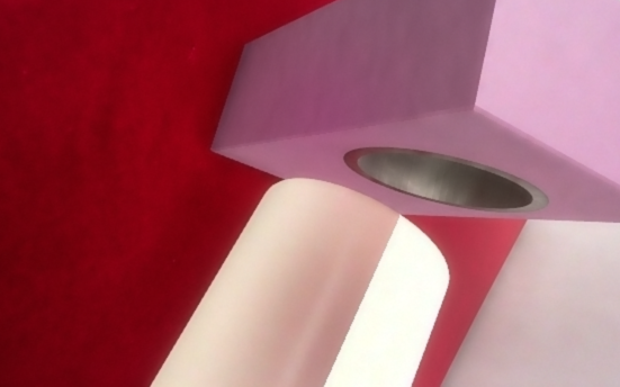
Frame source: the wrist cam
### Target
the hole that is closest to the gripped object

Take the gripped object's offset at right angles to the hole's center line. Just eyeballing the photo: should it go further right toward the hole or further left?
It should go further right.

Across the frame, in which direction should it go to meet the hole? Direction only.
right

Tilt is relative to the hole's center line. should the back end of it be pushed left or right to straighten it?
right

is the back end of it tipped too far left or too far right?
left

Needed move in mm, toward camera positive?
-28 mm

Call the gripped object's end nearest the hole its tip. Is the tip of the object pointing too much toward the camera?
No
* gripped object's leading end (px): (355, 236)
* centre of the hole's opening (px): (442, 182)
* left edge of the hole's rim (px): (356, 162)
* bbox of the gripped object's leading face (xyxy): [268, 175, 451, 290]
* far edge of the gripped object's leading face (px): (348, 270)
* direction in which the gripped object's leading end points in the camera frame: [0.43, -0.74, 0.51]
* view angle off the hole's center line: 77°
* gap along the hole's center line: 25 mm
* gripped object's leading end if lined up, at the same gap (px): (424, 266)
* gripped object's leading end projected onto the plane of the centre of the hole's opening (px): (379, 142)
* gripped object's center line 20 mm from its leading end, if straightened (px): (334, 320)
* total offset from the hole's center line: 33 mm
